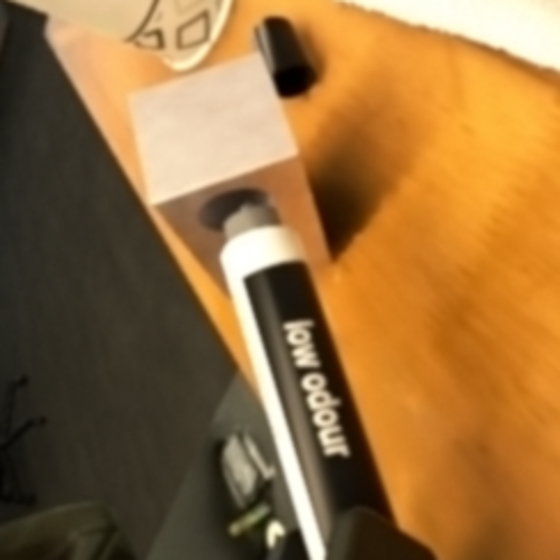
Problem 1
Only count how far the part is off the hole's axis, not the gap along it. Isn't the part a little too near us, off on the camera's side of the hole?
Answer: Yes
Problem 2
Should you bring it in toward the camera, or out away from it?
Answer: Out away from it
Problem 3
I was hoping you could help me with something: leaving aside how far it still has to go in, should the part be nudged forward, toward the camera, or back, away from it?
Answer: back
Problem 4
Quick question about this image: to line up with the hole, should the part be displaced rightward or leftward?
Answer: It should be displaced leftward.
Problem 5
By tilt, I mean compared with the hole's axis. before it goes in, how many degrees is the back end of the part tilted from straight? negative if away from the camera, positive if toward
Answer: -7°
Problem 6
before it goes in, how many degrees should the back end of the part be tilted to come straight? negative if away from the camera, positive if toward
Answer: +7°
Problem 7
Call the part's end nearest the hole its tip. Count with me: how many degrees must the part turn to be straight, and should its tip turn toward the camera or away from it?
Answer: 7 degrees, away from the camera.
